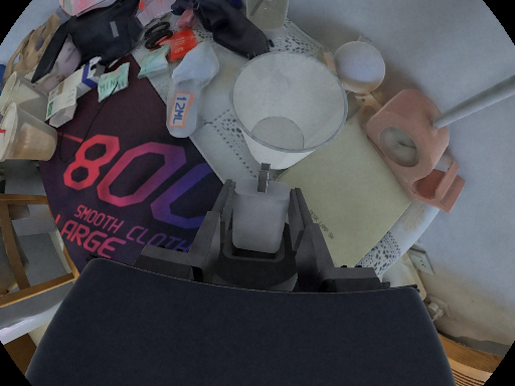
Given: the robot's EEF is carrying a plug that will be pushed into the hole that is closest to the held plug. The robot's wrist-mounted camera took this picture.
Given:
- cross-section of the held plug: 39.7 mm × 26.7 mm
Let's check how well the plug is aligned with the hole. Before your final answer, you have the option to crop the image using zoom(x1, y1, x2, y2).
zoom(200, 170, 330, 300)
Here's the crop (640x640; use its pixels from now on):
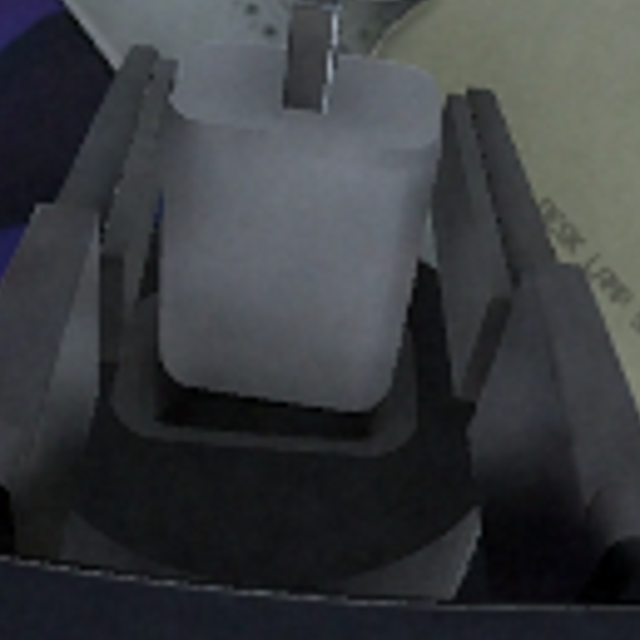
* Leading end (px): (279, 351)
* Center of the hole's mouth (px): (267, 367)
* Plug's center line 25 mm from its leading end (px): (291, 242)
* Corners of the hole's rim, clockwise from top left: (155, 296), (390, 315), (396, 443), (129, 422)
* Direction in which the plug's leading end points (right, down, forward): [-0.08, 0.85, 0.52]
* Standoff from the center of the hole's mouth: 2.2 mm
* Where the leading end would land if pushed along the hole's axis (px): (278, 360)
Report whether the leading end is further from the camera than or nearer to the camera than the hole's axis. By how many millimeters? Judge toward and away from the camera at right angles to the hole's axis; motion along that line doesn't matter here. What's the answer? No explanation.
1.8 mm further
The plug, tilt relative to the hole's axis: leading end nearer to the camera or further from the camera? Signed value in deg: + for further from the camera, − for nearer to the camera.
-1
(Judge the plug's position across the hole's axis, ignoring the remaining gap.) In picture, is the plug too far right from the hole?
Yes
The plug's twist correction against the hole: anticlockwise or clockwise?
The twist correction is anticlockwise.
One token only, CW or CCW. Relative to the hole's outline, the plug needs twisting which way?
CCW
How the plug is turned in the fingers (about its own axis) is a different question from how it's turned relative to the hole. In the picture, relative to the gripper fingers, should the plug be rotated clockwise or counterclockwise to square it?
It should be rotated counterclockwise.
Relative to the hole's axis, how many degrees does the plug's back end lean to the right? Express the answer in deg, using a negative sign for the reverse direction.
1
